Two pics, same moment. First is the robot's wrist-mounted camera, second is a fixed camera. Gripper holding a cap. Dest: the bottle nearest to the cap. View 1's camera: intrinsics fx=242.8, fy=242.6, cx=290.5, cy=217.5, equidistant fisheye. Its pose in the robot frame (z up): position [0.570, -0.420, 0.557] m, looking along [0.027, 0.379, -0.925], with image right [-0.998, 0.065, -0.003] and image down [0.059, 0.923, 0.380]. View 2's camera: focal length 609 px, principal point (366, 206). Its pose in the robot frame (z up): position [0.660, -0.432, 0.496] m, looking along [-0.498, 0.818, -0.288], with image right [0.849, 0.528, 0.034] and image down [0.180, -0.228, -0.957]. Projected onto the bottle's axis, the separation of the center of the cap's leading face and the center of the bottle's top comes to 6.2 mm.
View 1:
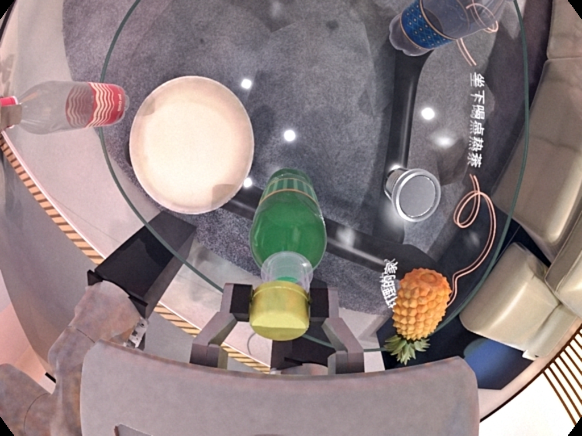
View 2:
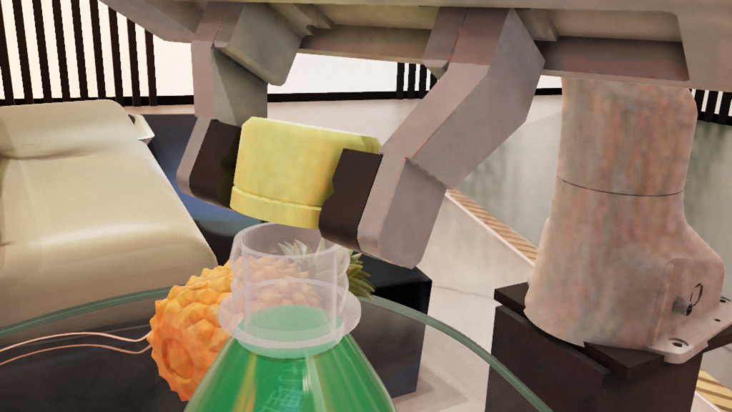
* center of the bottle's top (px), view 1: (286, 291)
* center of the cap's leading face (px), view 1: (280, 298)
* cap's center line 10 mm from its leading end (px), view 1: (279, 313)
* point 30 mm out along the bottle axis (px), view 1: (285, 330)
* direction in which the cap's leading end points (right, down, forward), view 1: [0.02, -0.56, 0.83]
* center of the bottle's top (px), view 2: (290, 238)
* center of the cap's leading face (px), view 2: (301, 214)
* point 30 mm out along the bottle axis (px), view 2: (290, 104)
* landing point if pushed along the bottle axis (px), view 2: (301, 240)
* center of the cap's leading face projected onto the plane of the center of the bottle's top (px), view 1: (280, 291)
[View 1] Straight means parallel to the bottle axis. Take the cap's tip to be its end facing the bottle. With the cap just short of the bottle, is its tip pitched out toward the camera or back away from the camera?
Out toward the camera
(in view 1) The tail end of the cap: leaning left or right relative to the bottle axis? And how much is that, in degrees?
0°
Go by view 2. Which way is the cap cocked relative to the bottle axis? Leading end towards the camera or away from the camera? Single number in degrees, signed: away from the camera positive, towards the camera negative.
-8
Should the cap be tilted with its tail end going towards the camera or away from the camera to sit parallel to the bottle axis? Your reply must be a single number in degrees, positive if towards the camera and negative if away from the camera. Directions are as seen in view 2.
8
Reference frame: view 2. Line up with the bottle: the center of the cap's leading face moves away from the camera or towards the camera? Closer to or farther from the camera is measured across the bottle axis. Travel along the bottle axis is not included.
away
